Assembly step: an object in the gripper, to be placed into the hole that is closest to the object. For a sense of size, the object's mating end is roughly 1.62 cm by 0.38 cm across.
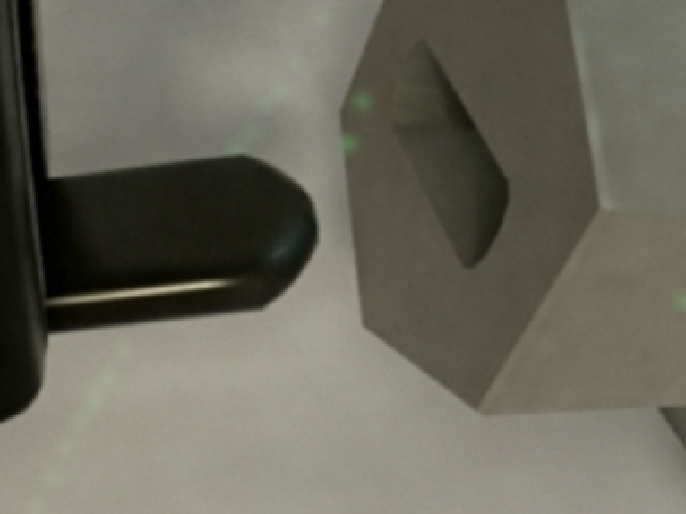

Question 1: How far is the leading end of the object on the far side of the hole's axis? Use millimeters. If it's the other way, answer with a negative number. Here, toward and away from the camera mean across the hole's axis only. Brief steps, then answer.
Leading end at (316, 220), hole at (443, 148)
Gap along the axis ≈ 13.4 mm
Pushed straight in, it lands at (486, 225)
Its miss has a component of 47.2 px to the near side
Scale that way ≈ 6.67 px/mm
Offset = 47.2 / 6.67 = 7.1 mm
Answer: -7.1

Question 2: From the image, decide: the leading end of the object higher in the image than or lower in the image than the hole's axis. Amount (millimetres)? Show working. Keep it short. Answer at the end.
Leading end at (316, 220), hole at (443, 148)
Gap along the axis ≈ 13.4 mm
Pushed straight in, it lands at (486, 225)
Its miss has a component of 74.2 px toward the bottom of the picture
Scale that way ≈ 13.06 px/mm
Offset = 74.2 / 13.06 = 5.7 mm
Answer: Lower, 5.7 mm

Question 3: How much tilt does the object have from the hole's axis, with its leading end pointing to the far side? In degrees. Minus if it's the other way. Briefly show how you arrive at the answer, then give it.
If it were straight, the object would be seen about 67° from end-on
It's seen about 86° from end-on
Its tail end leans 86 - 67 = 19° to the far side, so its leading end points to the near side
Answer: -19

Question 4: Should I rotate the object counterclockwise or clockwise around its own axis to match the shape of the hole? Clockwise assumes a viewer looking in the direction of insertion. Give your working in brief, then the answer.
Across its leading end, its midline runs from (315, 197) to (317, 243)
Matched to the hole, that would run from (316, 200) to (317, 240)
So it's rolled about 11° counterclockwise
Answer: Clockwise

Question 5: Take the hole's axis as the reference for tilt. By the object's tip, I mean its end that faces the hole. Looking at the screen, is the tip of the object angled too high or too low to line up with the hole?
Too high

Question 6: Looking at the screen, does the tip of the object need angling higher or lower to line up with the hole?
Lower
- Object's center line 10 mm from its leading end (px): (169, 235)
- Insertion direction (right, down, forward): [0.89, -0.09, 0.44]
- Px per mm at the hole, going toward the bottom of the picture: 12.6
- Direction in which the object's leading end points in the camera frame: [0.99, -0.11, 0.11]
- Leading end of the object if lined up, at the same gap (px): (282, 139)
